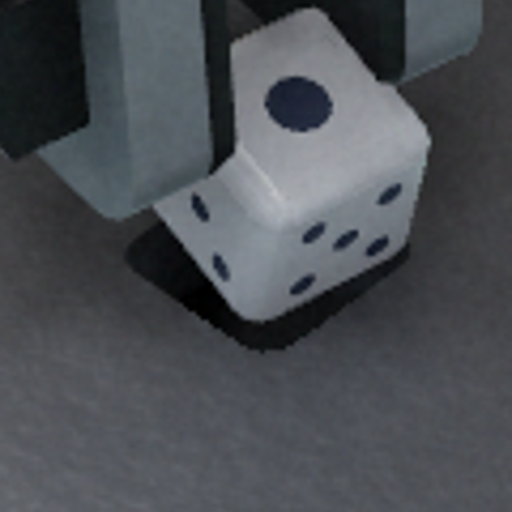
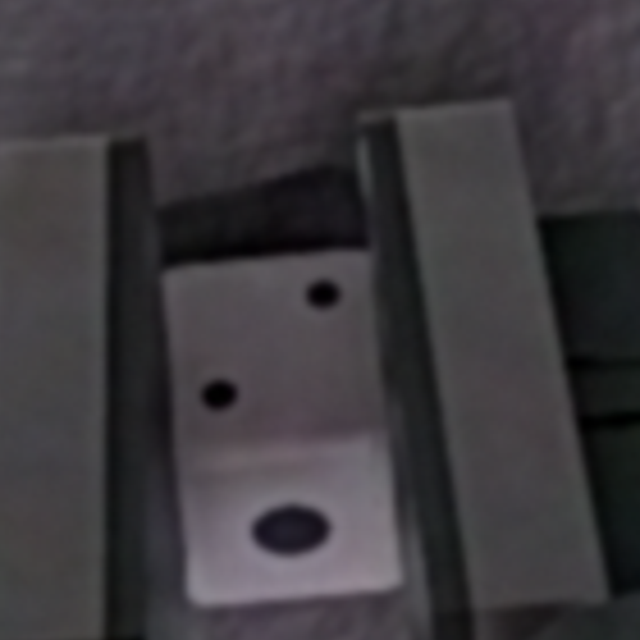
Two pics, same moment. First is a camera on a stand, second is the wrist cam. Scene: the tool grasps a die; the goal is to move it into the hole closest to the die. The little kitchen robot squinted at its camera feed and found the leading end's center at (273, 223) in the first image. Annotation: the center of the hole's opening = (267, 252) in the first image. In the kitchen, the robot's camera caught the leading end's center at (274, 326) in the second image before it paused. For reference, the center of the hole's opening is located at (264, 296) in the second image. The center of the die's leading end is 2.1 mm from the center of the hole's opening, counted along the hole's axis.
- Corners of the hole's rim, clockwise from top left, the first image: (109, 256), (267, 145), (425, 248), (267, 362)
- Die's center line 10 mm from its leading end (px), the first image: (295, 119)
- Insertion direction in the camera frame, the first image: [0.05, 0.74, 0.67]
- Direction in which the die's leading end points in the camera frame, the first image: [-0.10, 0.58, 0.81]
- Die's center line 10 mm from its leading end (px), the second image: (288, 503)
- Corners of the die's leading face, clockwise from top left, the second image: (140, 256), (386, 232), (403, 393), (164, 417)
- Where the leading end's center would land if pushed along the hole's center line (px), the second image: (272, 299)
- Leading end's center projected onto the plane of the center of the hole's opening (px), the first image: (274, 251)

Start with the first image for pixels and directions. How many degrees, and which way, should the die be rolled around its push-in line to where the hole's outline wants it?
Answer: 10° counterclockwise.

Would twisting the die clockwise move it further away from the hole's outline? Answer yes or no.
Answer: Yes

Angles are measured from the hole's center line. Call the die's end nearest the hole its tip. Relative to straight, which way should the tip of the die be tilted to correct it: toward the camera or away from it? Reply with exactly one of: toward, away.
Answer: toward
